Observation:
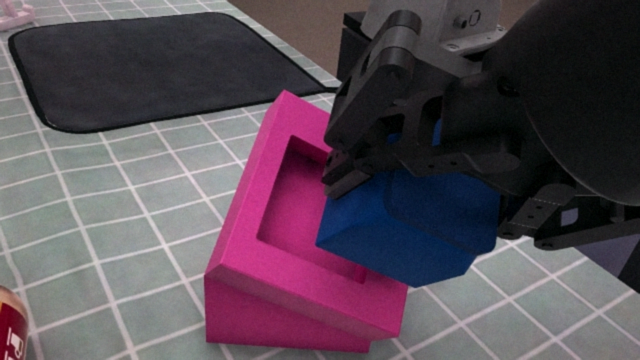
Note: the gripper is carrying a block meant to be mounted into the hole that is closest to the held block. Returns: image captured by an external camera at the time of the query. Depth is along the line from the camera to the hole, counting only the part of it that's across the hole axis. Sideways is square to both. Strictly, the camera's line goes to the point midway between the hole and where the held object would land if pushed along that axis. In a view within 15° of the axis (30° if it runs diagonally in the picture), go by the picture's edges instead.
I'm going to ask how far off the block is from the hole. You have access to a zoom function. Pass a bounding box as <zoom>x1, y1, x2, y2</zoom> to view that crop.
<zoom>230, 50, 540, 360</zoom>
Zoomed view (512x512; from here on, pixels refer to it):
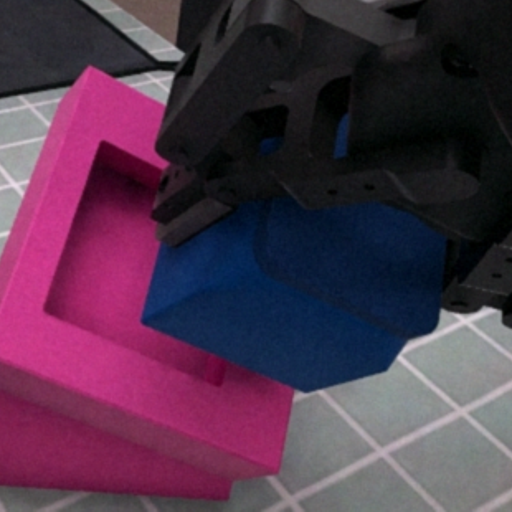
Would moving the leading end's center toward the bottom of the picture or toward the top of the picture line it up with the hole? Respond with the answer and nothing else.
Up
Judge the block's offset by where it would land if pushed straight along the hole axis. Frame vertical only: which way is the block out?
Toward the bottom
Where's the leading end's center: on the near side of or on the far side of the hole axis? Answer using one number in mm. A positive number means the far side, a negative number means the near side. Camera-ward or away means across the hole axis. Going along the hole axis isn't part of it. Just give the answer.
14
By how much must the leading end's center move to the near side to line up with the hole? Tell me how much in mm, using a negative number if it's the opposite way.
14
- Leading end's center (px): (244,271)
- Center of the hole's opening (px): (159,261)
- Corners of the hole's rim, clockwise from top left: (100,138), (260,218), (221,388), (41,311)
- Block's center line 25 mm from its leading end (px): (289,248)
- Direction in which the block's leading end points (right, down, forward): [-0.45, 0.33, 0.83]
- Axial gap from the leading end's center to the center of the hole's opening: 18 mm
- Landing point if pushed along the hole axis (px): (215,286)
